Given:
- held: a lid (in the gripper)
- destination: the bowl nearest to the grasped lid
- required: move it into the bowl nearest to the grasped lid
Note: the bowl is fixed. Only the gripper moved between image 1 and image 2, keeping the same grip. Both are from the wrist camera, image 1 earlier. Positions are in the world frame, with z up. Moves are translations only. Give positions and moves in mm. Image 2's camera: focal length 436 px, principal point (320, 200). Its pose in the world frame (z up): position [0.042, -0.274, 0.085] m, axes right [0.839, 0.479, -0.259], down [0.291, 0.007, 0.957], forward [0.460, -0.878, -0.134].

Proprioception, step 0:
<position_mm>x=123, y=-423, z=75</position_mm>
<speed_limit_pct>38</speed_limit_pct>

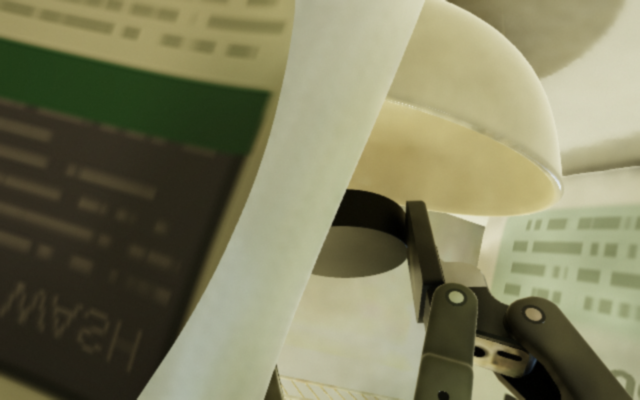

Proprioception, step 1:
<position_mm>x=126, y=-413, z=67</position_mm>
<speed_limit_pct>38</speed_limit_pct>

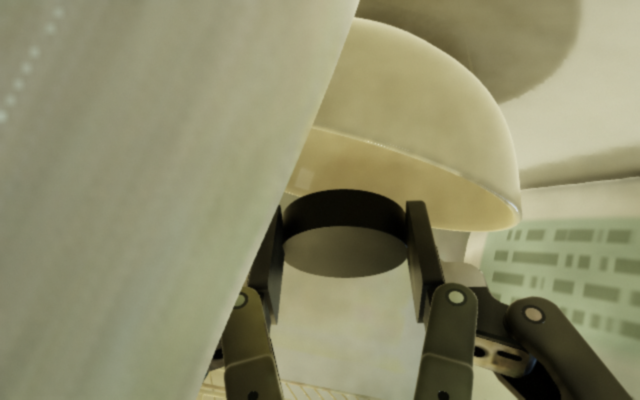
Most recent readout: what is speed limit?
38%
